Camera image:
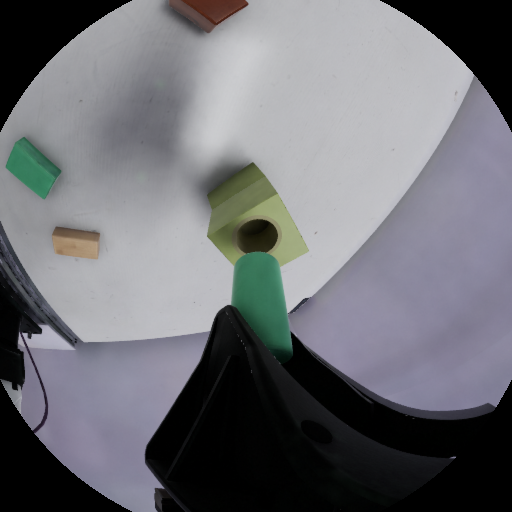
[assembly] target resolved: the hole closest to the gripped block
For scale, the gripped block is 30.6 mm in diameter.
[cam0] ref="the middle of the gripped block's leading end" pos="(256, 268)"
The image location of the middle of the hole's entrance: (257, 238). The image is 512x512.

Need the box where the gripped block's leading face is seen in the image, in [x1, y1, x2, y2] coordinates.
[234, 250, 279, 283]
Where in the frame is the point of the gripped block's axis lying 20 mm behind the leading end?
(257, 291)
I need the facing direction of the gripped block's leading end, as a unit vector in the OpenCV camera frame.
[-0.02, -0.64, 0.77]
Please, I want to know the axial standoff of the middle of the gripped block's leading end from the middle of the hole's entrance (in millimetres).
31
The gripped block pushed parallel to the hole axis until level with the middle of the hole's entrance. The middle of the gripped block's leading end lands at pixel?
(252, 242)
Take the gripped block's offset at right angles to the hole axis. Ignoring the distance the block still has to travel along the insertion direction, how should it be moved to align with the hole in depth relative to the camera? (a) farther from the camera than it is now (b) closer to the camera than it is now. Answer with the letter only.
b
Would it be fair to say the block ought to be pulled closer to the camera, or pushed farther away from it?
pulled
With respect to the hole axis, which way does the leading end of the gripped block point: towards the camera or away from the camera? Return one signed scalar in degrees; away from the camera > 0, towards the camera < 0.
-2
